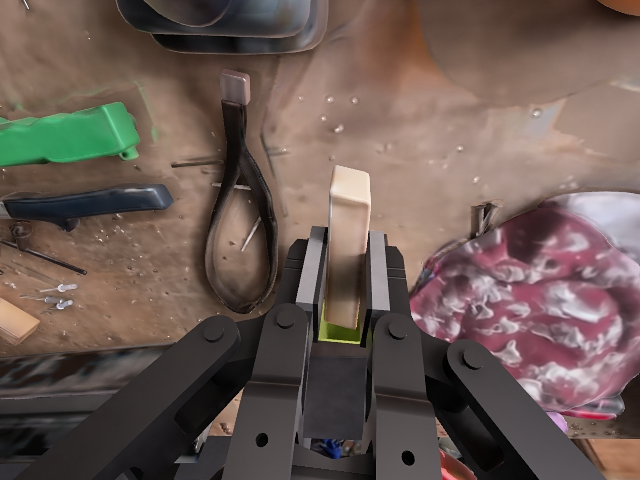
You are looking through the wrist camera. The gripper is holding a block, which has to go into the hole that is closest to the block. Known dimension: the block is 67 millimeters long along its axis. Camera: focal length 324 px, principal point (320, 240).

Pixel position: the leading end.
(341, 311)
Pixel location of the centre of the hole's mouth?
(340, 319)
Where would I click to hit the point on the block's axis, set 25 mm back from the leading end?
(345, 272)
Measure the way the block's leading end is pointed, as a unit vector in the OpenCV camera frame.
[-0.02, 0.77, 0.64]
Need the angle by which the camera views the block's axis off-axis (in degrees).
38
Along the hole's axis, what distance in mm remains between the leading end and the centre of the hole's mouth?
3.2 mm
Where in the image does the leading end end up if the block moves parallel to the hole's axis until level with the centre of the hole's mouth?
(341, 316)
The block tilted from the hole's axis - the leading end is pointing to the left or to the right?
Left
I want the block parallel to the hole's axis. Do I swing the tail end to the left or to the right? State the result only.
Left
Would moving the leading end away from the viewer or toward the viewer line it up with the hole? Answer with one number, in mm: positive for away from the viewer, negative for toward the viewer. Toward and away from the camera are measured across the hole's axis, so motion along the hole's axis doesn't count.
-1.9
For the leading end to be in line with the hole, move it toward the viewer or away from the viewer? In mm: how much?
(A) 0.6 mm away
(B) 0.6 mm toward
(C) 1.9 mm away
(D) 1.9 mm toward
D
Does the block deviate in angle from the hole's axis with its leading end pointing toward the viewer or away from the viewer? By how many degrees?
11° away
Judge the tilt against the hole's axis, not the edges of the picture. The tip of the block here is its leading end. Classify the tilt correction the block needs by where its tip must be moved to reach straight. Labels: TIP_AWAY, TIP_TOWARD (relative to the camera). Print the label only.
TIP_TOWARD
